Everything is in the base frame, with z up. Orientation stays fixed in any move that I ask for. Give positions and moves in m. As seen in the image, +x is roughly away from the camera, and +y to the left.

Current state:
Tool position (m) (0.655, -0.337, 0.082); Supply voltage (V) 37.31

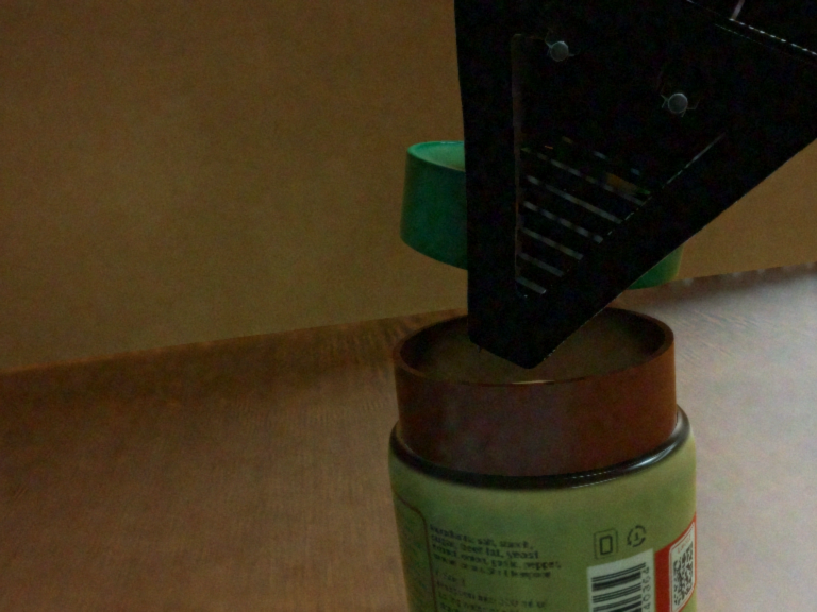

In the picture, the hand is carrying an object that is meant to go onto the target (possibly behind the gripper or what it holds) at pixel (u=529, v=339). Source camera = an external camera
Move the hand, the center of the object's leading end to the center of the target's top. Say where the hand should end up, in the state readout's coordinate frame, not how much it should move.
(0.628, -0.331, 0.068)
